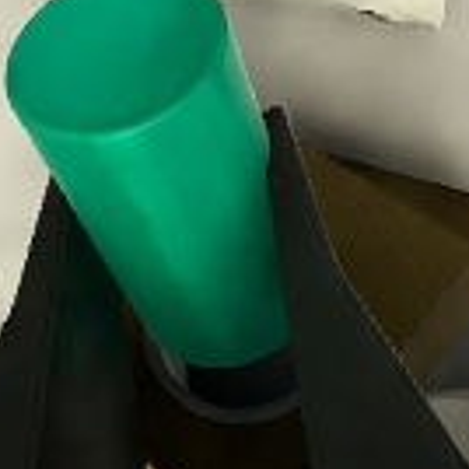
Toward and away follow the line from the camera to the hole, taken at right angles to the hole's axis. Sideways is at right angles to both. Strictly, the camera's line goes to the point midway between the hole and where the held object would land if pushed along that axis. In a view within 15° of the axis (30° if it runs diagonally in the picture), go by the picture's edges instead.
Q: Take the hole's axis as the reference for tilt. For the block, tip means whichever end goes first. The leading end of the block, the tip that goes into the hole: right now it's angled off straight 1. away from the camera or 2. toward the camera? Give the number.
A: 2
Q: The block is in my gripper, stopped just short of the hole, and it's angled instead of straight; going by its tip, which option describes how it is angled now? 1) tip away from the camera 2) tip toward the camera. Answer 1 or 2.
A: 2
